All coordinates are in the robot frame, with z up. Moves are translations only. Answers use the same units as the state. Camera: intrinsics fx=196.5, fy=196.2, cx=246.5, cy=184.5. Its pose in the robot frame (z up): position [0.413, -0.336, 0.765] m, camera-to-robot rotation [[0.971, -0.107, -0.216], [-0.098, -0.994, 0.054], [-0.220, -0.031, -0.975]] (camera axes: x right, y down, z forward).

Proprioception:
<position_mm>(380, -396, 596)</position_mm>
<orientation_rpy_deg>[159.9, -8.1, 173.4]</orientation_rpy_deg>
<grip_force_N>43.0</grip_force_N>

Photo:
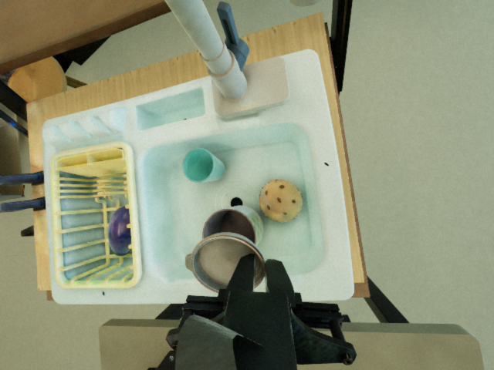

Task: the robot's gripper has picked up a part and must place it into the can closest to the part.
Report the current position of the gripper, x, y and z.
(380, -396, 596)
